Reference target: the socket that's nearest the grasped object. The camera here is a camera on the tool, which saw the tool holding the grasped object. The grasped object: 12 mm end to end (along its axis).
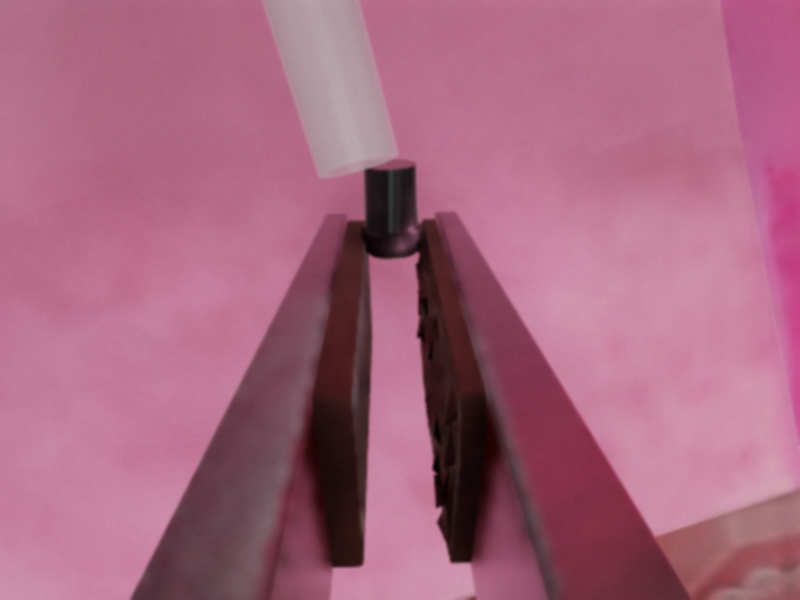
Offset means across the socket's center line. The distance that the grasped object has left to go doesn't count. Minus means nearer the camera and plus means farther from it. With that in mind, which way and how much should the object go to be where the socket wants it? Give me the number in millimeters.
-7 mm
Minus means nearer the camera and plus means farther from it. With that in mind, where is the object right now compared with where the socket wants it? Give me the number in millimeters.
+7 mm
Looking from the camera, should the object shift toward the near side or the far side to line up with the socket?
Near side
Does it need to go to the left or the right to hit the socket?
left
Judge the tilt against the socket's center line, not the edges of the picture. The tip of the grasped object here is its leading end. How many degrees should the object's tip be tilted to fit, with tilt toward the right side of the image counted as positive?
-13°
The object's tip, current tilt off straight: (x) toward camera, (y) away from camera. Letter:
x
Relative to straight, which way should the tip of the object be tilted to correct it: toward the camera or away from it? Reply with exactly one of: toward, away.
away
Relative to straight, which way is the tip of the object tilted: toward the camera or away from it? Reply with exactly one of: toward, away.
toward
